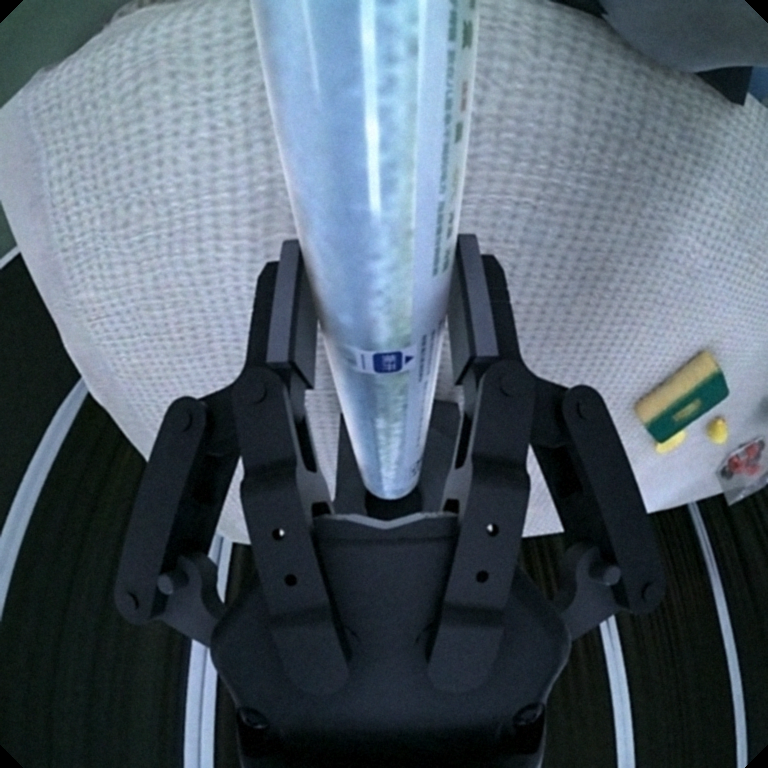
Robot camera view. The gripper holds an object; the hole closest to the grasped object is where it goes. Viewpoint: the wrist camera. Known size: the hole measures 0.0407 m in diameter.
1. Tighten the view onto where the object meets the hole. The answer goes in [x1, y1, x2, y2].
[310, 350, 510, 550]
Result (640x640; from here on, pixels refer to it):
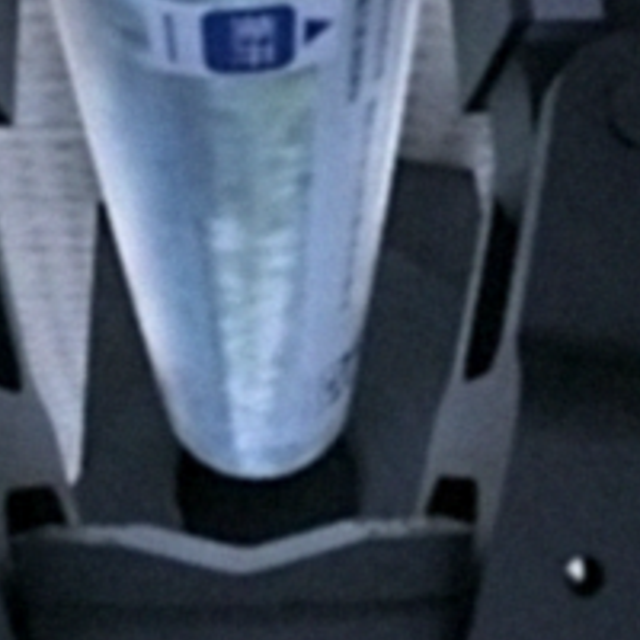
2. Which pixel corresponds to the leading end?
(257, 390)
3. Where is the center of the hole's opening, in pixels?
(269, 479)
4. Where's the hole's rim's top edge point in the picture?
(268, 383)
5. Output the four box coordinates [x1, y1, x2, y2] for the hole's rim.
[170, 383, 368, 577]
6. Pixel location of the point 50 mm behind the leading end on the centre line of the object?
(252, 295)
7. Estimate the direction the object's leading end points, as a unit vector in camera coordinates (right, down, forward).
[0.03, 0.53, 0.85]
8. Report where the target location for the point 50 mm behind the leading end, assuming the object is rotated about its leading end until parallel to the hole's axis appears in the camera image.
(260, 340)
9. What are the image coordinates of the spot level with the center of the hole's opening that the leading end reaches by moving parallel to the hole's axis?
(256, 394)
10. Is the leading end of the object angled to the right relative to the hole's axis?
yes
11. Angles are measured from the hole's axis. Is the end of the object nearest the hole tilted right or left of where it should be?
right
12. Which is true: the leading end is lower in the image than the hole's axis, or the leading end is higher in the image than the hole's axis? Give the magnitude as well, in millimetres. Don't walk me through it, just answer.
higher, 18.0 mm
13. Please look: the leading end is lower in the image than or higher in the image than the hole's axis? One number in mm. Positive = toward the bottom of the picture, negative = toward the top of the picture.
-18.0
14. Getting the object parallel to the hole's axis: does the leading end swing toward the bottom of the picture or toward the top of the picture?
up
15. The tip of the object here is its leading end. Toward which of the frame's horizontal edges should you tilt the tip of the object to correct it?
Toward the top edge
